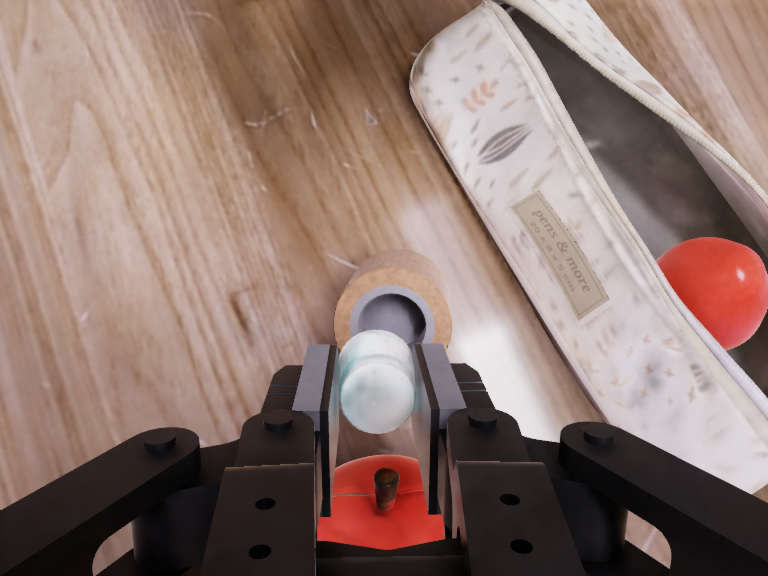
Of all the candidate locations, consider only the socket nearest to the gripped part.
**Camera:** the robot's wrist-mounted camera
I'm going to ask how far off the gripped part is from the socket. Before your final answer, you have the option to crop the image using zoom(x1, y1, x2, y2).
zoom(250, 240, 440, 430)
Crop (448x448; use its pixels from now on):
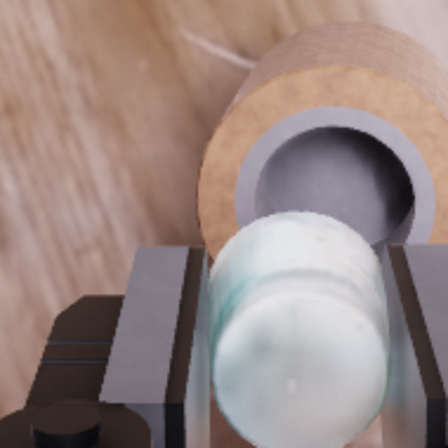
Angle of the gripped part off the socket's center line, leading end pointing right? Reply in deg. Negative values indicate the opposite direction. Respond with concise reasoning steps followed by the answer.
Leading end at (296, 298)
10 mm back along its center line: (298, 335)
If it were straight, that would be at (286, 333)
The difference has a component of 12.0 px right
At about 10.46 px/mm, that's 12.0 / 10.46 = 1.1 mm
Its tail end leans asin(1.1 / 10) = 6° that way, so its leading end points left
So: -6
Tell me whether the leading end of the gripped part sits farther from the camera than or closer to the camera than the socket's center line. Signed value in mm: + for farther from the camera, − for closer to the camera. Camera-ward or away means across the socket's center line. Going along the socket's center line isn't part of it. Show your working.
Leading end at (296, 298), socket at (334, 204)
Gap along the axis ≈ 32.9 mm
Pushed straight in, it lands at (322, 206)
Its miss has a component of 5.1 px farther from the camera
Scale that way ≈ 7.83 px/mm
Offset = 5.1 / 7.83 = 0.7 mm
So: 0.7
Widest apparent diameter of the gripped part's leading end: 181 px
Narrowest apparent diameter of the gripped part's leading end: 170 px
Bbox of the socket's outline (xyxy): [254, 125, 415, 280]
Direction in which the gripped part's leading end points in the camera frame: [-0.03, -0.24, 0.97]
